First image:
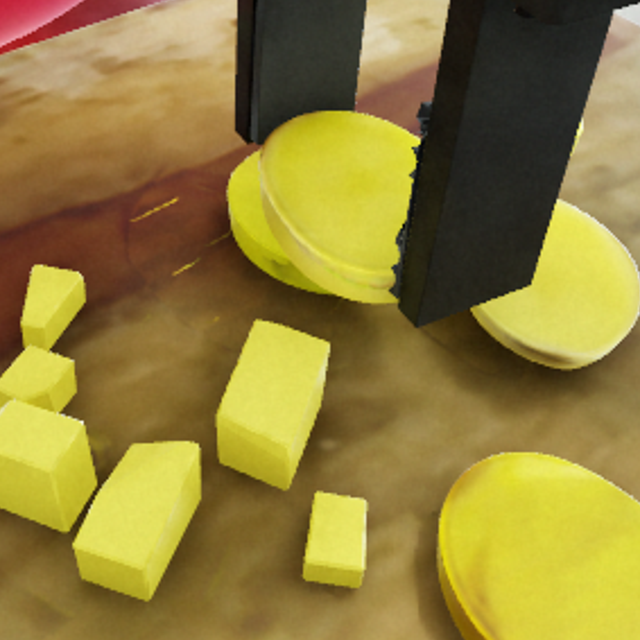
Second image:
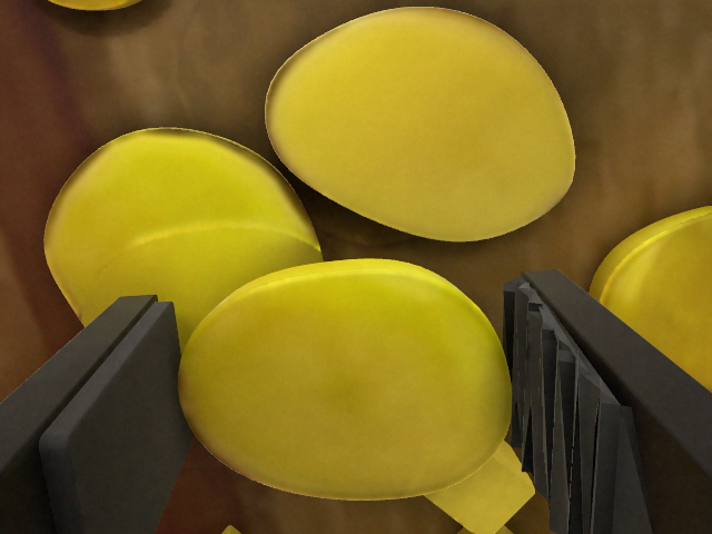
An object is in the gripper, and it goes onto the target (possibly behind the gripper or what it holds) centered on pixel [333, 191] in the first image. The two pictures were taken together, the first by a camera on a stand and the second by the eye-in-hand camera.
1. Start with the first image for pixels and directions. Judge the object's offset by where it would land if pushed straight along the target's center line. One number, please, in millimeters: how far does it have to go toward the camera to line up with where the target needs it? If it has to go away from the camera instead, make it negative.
-33.9 mm
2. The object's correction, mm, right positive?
-6.4 mm
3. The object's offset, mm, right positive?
6.4 mm
